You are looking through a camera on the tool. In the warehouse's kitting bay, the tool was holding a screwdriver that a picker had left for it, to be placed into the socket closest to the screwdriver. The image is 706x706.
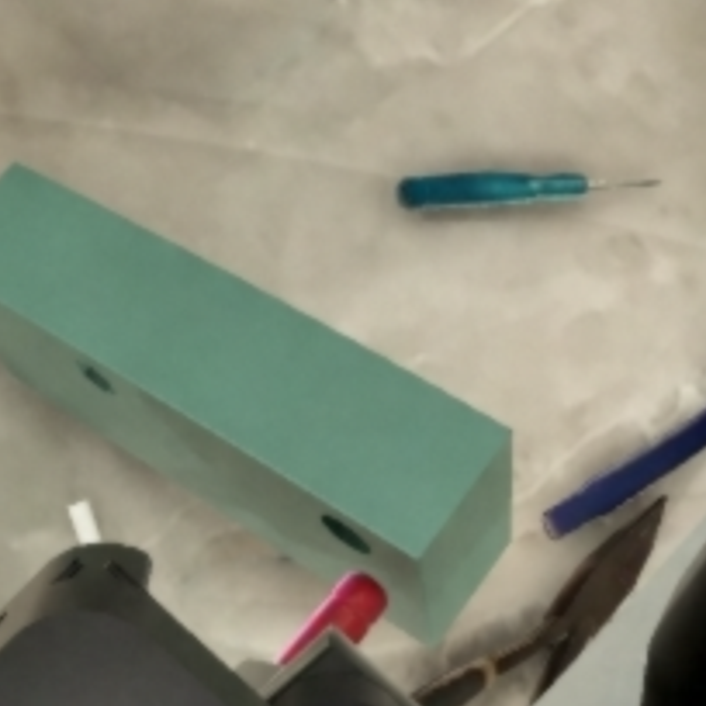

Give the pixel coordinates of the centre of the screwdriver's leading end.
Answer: (375, 580)

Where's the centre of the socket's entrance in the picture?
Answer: (345, 534)

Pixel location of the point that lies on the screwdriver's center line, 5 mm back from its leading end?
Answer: (355, 605)

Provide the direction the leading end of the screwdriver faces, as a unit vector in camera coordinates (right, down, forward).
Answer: [0.63, -0.76, 0.12]

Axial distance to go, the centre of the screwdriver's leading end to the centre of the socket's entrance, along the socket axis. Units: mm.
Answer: 3.5 mm

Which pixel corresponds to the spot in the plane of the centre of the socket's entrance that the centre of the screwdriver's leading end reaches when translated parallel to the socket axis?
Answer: (388, 562)

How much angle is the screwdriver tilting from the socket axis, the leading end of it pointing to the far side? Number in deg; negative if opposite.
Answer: -4.0
